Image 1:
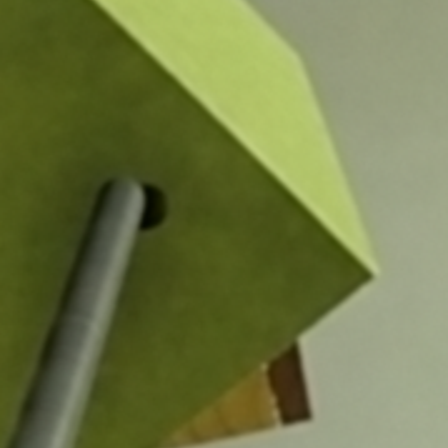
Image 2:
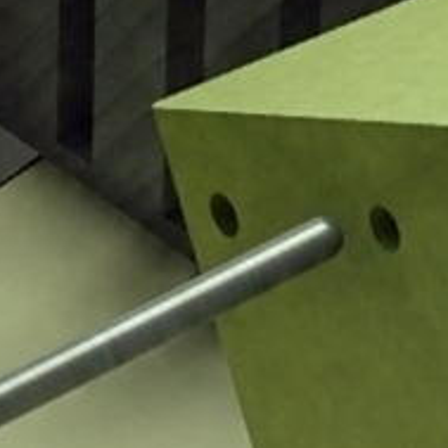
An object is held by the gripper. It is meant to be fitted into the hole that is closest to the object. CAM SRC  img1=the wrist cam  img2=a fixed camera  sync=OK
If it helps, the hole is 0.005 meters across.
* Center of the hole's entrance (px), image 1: (143, 207)
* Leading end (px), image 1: (123, 191)
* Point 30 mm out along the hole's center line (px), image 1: (160, 380)
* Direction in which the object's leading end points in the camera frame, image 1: [0.24, -0.46, 0.86]
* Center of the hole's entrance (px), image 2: (384, 228)
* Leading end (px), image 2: (340, 230)
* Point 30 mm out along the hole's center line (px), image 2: (137, 335)
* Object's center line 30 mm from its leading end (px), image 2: (82, 360)
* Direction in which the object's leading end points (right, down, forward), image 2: [0.81, -0.43, 0.40]
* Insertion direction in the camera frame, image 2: [0.76, -0.36, 0.54]
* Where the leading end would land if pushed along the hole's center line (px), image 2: (362, 220)
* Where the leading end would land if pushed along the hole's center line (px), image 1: (122, 178)
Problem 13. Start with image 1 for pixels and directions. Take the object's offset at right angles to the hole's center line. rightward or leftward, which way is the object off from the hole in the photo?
leftward
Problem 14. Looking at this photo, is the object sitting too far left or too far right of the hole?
It's sitting too far left.
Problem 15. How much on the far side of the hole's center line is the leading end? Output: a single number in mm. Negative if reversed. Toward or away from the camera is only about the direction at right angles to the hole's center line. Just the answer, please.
-3.3
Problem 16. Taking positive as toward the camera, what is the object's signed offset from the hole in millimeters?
+3.3 mm
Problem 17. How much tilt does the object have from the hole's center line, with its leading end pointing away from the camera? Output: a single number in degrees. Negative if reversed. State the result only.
+3
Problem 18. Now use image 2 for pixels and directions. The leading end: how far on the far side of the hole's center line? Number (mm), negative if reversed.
+3.4
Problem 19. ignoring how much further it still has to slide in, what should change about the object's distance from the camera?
make it closer
